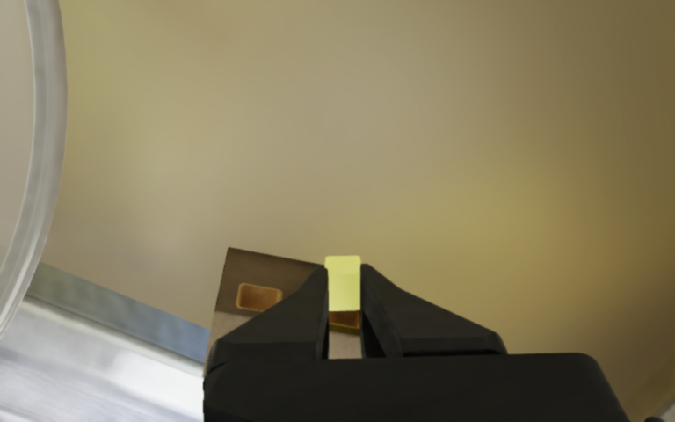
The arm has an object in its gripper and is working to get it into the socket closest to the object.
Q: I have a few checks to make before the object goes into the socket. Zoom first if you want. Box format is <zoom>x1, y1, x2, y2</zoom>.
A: <zoom>270, 250, 420, 400</zoom>
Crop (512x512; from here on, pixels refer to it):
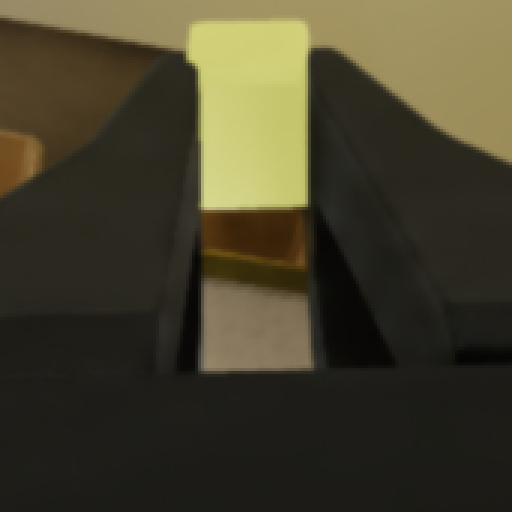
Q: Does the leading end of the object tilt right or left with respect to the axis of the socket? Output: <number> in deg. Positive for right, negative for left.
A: 16
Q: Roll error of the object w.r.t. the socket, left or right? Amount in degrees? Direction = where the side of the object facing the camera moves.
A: Left, 3°
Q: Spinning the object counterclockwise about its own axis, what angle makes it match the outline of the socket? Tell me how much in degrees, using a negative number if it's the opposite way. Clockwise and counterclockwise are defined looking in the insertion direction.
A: 3
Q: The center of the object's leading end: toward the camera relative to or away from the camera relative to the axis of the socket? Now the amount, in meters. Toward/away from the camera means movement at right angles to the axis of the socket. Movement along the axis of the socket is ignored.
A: Toward, 0.005 m
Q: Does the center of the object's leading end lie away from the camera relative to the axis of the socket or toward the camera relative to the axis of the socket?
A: Toward
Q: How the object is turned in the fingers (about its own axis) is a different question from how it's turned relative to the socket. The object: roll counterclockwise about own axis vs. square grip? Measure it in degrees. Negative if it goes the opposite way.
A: -4
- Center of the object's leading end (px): [254, 182]
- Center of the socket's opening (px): [254, 218]
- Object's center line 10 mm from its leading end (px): [249, 84]
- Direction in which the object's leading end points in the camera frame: [0.05, 0.87, 0.49]
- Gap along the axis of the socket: 0.007 m
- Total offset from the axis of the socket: 0.005 m
